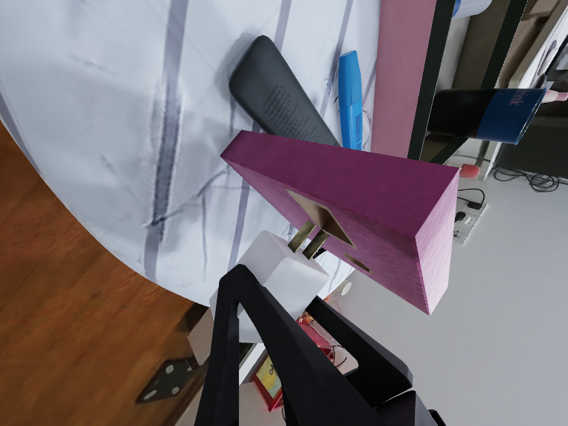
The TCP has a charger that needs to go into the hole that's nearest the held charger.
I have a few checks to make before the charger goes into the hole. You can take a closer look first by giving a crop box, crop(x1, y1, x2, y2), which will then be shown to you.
crop(190, 120, 470, 400)
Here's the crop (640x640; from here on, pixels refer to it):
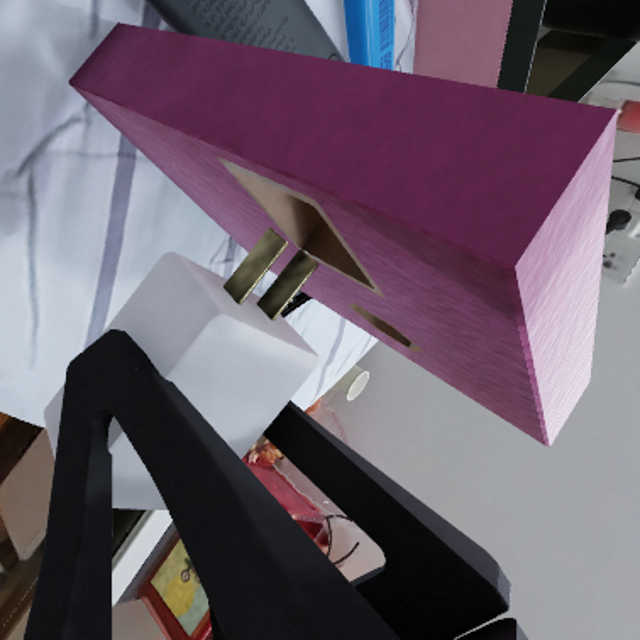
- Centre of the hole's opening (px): (306, 231)
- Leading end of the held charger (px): (295, 245)
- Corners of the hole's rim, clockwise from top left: (228, 166), (314, 205), (375, 290), (300, 248)
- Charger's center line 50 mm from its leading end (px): (159, 416)
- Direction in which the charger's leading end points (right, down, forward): [0.61, -0.79, -0.09]
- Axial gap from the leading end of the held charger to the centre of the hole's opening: 4.5 mm
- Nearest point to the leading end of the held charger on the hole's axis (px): (294, 247)
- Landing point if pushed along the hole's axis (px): (307, 229)

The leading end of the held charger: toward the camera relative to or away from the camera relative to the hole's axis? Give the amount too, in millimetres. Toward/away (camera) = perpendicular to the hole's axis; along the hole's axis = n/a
Toward, 2.5 mm

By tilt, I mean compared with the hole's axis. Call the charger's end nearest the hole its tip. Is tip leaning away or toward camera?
toward

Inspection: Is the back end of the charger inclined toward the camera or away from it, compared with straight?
The back end is inclined 12° away from the camera.

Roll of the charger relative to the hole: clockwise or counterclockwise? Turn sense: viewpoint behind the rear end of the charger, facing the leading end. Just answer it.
Counterclockwise

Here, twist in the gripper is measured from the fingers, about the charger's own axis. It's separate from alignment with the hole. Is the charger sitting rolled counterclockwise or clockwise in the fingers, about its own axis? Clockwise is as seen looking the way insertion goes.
Counterclockwise

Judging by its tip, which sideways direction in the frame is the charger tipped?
Right

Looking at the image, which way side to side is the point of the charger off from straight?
Right
